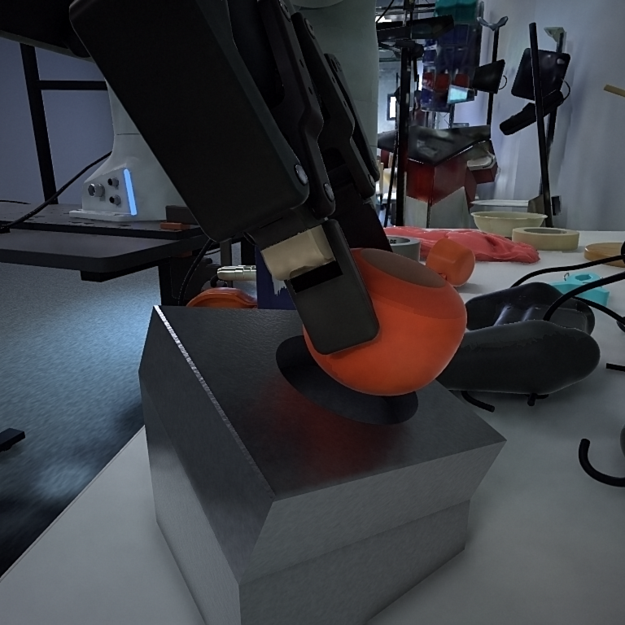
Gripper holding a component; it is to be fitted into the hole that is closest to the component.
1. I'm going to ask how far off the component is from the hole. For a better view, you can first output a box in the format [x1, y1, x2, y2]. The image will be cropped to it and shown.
[190, 190, 490, 490]
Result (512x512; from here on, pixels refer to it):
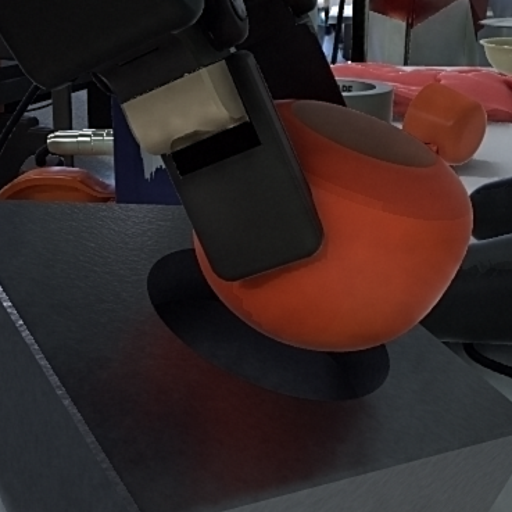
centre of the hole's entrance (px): (269, 315)
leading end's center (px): (288, 309)
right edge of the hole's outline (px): (390, 369)
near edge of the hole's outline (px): (240, 378)
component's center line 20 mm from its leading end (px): (319, 231)
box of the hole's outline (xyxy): [147, 247, 389, 400]
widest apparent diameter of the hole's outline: 259 px
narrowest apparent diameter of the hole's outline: 121 px
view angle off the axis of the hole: 63°
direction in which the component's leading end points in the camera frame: [-0.30, 0.87, 0.39]
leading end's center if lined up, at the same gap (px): (270, 312)
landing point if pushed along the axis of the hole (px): (287, 311)
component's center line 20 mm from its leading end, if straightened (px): (322, 232)

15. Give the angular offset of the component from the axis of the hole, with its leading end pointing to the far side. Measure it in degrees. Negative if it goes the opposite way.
1

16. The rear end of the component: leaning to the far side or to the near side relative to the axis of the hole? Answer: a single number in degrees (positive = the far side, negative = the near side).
-1

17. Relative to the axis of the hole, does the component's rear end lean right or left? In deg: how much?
1° left

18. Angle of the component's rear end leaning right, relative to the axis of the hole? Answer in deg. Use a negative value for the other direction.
-1

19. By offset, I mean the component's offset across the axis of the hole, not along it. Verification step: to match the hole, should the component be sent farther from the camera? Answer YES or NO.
NO
